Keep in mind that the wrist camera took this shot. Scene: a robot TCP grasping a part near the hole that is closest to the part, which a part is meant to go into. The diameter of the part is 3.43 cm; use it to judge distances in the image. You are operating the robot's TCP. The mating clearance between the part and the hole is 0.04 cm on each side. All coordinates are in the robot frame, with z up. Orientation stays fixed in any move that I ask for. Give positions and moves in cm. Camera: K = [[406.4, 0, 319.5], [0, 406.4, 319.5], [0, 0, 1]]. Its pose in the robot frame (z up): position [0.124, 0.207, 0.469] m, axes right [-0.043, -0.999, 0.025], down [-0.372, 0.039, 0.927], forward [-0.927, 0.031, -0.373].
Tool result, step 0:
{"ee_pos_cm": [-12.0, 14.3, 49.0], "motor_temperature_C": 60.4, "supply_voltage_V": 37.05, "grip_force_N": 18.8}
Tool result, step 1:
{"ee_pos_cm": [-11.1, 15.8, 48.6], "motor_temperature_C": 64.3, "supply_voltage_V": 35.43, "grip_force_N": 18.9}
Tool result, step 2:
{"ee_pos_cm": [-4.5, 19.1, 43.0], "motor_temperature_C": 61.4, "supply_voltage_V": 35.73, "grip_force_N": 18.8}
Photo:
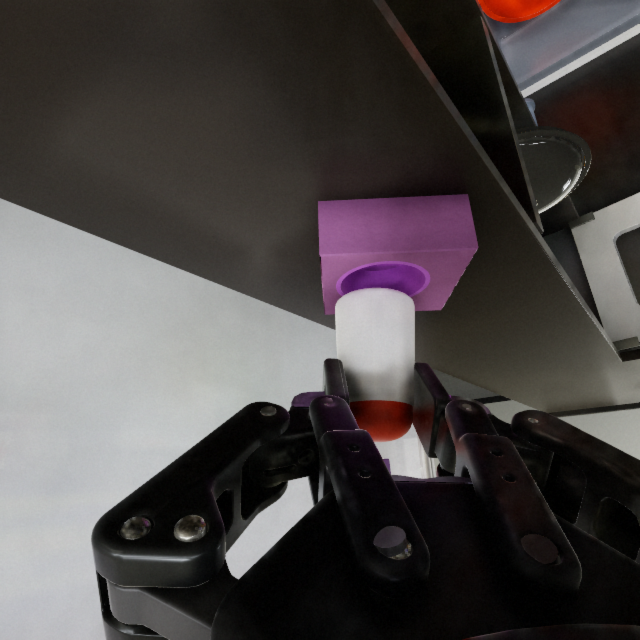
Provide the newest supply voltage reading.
35.73 V
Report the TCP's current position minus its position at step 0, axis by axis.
[7.5, 4.8, -6.0]
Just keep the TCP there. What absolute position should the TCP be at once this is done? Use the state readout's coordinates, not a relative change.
[-4.5, 19.1, 43.0]
